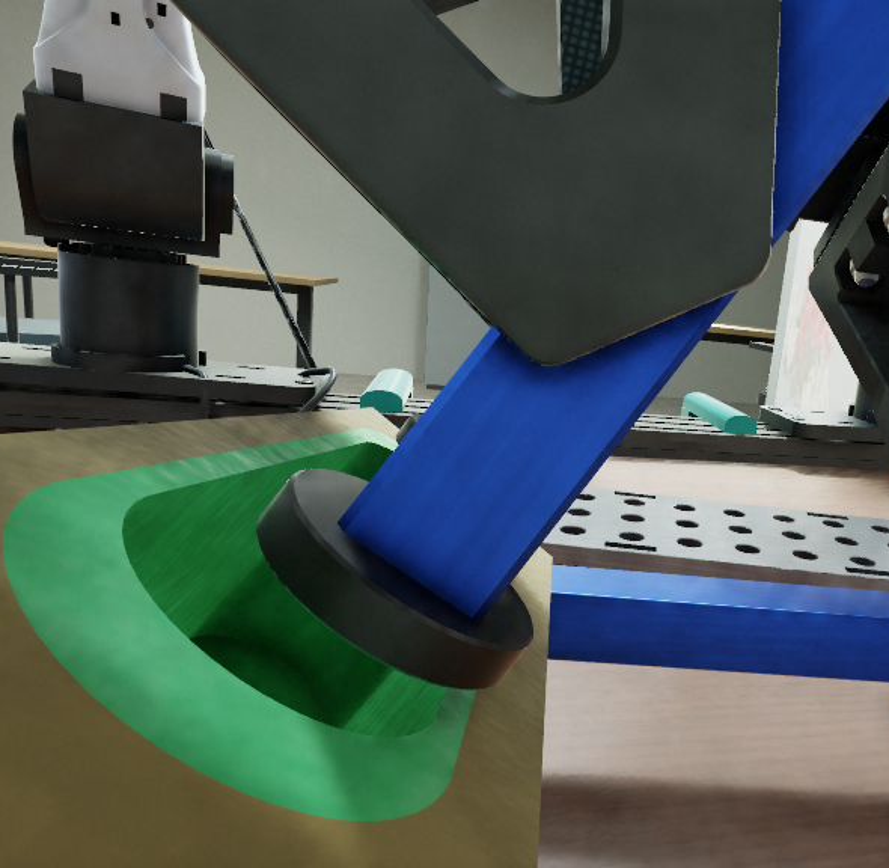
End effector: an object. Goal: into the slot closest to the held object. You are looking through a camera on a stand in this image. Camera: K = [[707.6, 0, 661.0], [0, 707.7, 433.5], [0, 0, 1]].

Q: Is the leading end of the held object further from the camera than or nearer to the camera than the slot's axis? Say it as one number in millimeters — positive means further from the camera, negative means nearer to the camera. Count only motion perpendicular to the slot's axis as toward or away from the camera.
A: 2
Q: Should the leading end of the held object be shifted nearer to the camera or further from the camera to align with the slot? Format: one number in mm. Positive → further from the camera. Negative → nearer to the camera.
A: -2
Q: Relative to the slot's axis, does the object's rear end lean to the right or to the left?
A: left
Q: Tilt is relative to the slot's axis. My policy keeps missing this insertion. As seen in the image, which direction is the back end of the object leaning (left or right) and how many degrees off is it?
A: Left, 4 degrees
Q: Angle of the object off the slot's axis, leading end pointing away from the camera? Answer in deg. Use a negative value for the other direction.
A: 1
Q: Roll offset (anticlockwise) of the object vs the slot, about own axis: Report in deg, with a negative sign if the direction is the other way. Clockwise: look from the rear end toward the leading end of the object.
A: 4
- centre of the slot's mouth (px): (389, 533)
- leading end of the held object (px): (434, 518)
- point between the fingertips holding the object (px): (608, 318)
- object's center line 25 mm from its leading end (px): (570, 345)
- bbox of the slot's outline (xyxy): [126, 442, 497, 732]
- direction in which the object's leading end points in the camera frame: [-0.61, 0.79, -0.03]
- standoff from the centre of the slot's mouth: 4 mm
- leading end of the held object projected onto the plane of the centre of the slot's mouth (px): (412, 543)
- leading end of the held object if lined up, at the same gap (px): (413, 507)
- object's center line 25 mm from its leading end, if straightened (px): (580, 354)
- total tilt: 4°
